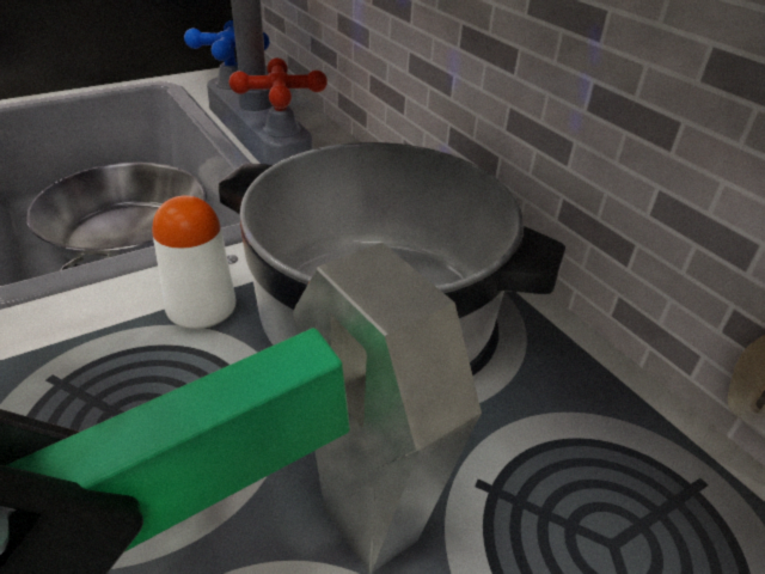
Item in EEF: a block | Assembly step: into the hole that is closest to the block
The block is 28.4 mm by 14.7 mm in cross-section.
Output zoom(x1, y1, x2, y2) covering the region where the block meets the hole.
zoom(40, 204, 410, 574)
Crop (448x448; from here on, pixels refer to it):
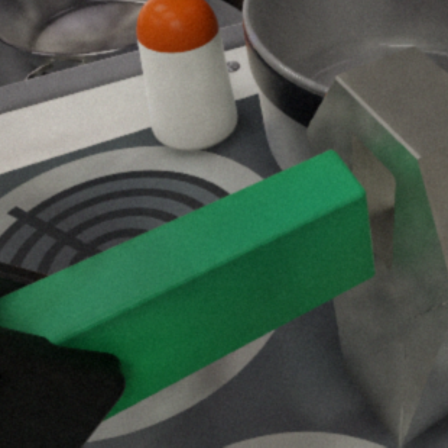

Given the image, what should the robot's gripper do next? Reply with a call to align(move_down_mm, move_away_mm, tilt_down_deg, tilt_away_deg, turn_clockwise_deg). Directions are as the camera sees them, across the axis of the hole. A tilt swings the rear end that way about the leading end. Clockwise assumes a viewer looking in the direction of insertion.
align(-0.1, 0.1, 0, -7, 0)

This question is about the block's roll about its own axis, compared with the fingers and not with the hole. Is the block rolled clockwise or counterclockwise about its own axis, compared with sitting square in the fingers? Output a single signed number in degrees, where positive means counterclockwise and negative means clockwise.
-9

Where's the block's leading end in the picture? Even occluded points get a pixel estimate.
(356, 213)

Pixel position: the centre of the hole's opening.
(372, 204)

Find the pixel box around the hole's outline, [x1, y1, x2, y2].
[351, 131, 395, 273]

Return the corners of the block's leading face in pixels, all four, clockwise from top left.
(333, 144), (368, 190), (378, 277), (346, 231)

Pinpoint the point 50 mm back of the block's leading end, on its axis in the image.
(120, 329)

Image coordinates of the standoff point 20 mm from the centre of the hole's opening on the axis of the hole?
(289, 245)

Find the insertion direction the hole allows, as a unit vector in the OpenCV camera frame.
[0.81, -0.34, 0.48]

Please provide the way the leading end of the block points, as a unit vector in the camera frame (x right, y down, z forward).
[0.85, -0.37, 0.37]

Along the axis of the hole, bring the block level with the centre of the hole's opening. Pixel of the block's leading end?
(372, 205)

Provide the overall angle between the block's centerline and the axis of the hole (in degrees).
7°
